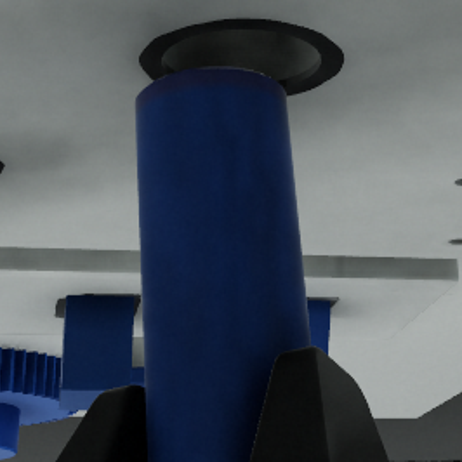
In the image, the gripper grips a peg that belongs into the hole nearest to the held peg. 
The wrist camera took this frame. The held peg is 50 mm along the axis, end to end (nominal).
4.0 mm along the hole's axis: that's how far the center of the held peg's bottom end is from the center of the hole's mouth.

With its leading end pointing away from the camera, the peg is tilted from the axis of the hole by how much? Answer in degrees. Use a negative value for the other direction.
3.2
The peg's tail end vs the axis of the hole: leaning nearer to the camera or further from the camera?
nearer
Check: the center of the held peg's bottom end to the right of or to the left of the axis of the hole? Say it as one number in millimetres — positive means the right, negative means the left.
-3.3
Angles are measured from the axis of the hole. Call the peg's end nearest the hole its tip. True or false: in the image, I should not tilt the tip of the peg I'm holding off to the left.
True
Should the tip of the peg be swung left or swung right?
It should be swung right.
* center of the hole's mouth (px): (241, 62)
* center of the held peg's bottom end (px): (210, 97)
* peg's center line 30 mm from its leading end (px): (227, 386)
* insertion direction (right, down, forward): [-0.02, -0.89, 0.46]
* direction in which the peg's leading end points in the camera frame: [-0.08, -0.86, 0.51]
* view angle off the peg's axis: 65.2°
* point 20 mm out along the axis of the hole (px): (243, 245)
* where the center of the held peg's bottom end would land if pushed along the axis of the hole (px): (210, 62)
